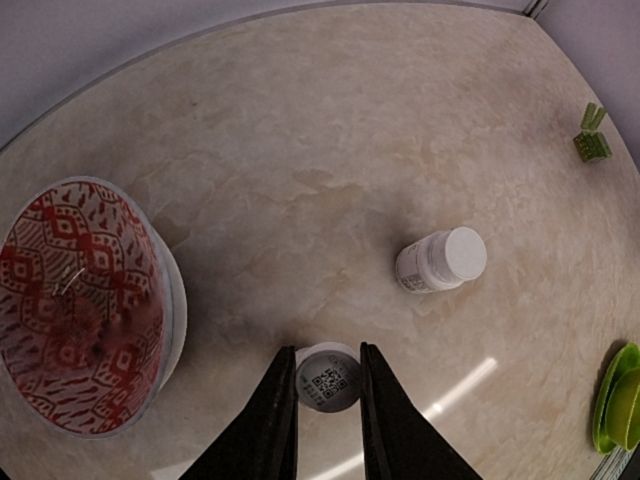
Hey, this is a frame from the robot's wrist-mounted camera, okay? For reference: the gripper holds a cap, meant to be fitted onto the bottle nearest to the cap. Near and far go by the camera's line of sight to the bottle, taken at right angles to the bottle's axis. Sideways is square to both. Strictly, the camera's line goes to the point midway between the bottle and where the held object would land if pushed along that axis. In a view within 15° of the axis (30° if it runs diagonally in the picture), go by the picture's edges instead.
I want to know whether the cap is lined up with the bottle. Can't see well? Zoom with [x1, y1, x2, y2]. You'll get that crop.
[230, 250, 410, 430]
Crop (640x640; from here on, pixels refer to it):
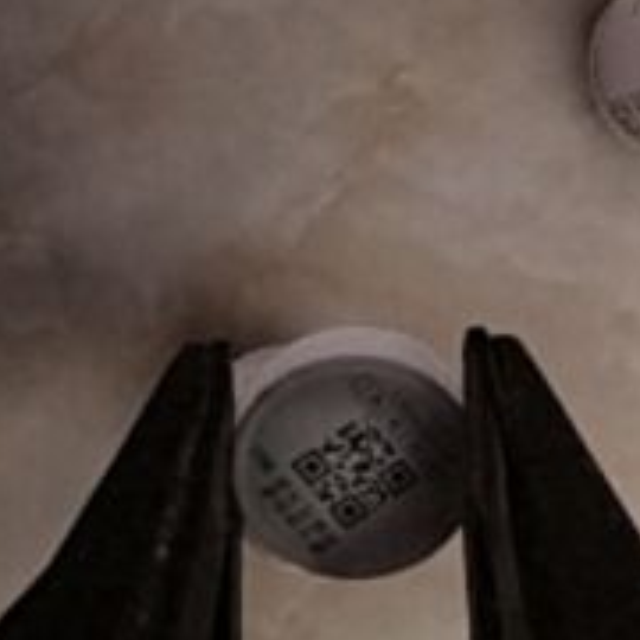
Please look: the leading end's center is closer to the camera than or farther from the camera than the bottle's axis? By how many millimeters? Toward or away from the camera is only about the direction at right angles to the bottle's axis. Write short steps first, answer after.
Leading end at (356, 438), bottle at (321, 498)
Gap along the axis ≈ 19.5 mm
Pushed straight on, it lands at (330, 405)
Its miss has a component of 75.6 px closer to the camera
Scale that way ≈ 7.24 px/mm
Offset = 75.6 / 7.24 = 10.4 mm
Final answer: 10.4 mm closer
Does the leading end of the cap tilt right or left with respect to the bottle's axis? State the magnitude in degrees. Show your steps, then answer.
Leading end at (356, 438)
10 mm back along its center line: (355, 468)
If it were straight, that would be at (373, 459)
The difference has a component of 19.8 px left
At about 9.84 px/mm, that's 19.8 / 9.84 = 2.0 mm
Its tail end leans asin(2.0 / 10) = 12° that way, so its leading end points right
Final answer: 12 degrees right
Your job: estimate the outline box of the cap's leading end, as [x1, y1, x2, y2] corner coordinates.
[238, 326, 474, 542]
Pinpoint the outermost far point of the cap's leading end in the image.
(413, 529)
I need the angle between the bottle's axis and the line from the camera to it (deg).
18
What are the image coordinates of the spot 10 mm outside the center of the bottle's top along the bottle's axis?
(333, 520)
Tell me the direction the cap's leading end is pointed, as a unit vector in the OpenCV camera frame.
[0.05, 0.15, 0.99]
